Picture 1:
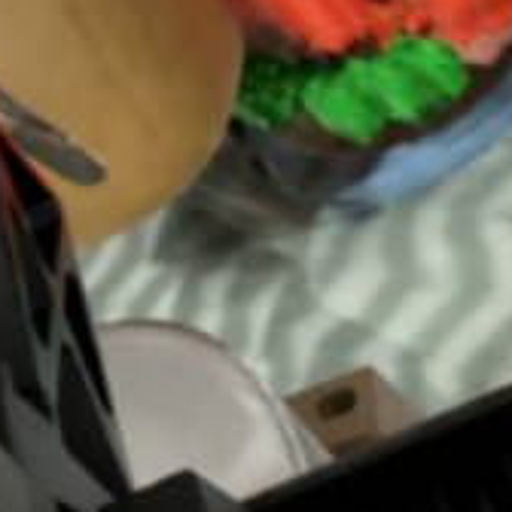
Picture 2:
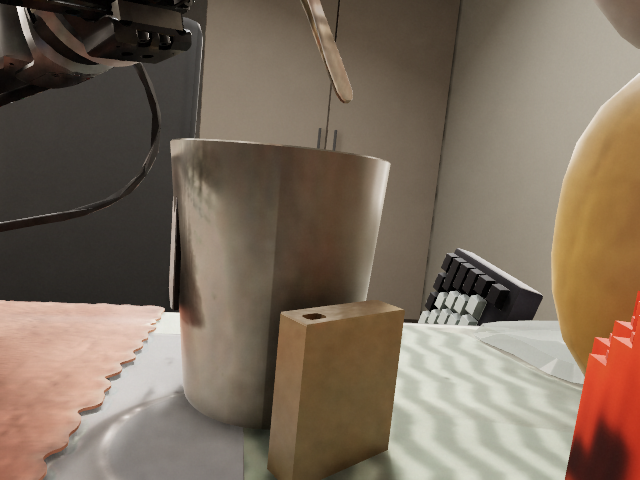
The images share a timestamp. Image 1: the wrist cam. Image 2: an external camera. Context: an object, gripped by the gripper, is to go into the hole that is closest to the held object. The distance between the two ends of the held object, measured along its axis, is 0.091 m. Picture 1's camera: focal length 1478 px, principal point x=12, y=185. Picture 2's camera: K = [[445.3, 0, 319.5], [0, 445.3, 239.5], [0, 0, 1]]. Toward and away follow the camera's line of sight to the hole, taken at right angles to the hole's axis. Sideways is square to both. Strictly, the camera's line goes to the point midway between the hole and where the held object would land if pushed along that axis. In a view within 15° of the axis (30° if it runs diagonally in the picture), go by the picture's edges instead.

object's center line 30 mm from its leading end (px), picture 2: x=313, y=10
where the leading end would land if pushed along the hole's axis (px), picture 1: x=324, y=394
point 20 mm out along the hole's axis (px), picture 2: x=320, y=253
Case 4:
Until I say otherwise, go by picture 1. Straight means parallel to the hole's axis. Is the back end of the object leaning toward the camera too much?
Yes
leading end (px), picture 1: x=97, y=178
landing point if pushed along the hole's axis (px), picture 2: x=325, y=318
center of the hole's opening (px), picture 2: x=314, y=316
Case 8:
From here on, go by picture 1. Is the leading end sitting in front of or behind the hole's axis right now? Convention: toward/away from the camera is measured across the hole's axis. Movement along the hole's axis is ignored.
behind
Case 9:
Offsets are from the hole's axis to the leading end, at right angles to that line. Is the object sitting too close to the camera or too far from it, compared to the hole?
Too far
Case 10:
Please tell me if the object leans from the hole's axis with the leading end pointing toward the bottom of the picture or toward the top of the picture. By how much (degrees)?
up, 5°
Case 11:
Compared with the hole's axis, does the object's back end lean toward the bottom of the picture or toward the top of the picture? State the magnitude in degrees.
down, 5°
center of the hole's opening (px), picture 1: x=336, y=404
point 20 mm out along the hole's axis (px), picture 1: x=273, y=344
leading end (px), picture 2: x=347, y=101
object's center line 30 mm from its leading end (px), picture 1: x=7, y=117
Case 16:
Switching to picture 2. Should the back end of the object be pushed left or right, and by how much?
Right, 25°
